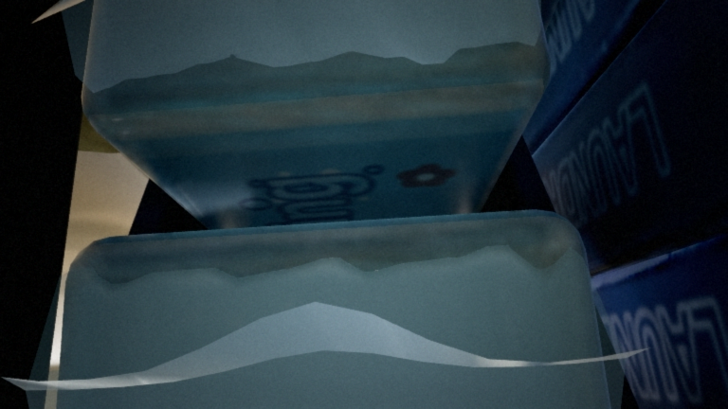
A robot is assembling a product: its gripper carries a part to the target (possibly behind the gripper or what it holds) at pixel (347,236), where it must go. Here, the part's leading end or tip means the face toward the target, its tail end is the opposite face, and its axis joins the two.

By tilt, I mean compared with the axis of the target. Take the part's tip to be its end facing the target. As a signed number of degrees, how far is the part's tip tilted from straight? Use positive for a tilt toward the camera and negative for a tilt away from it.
+6°
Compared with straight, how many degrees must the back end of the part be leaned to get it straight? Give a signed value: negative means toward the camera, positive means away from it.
-6°
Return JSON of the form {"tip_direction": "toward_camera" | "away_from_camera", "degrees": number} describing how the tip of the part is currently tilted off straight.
{"tip_direction": "toward_camera", "degrees": 6}
